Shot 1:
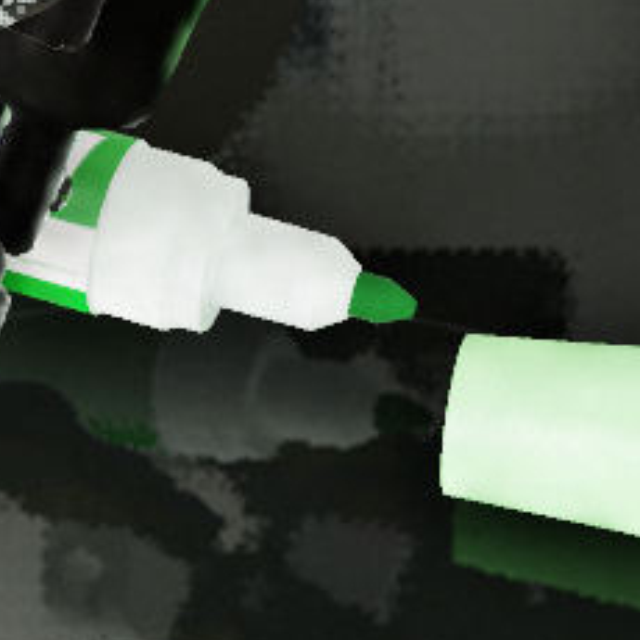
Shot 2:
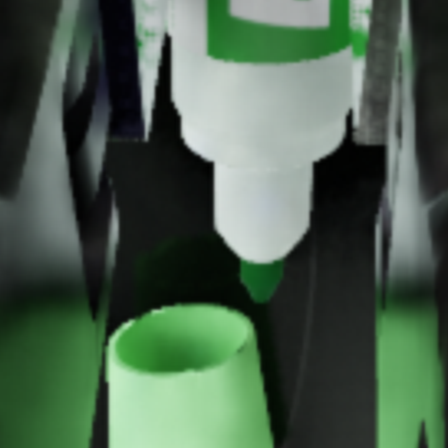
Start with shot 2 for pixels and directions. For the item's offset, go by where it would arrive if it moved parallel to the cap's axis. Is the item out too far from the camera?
No

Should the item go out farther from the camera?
Yes

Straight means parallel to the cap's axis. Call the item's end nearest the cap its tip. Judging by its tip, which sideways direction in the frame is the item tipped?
Left

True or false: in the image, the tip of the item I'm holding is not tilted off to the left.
False

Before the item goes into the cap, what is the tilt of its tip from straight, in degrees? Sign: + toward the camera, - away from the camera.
-10°

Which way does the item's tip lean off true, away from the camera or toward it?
Away

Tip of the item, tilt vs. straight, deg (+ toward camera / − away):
-10°

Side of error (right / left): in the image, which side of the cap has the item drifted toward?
Right
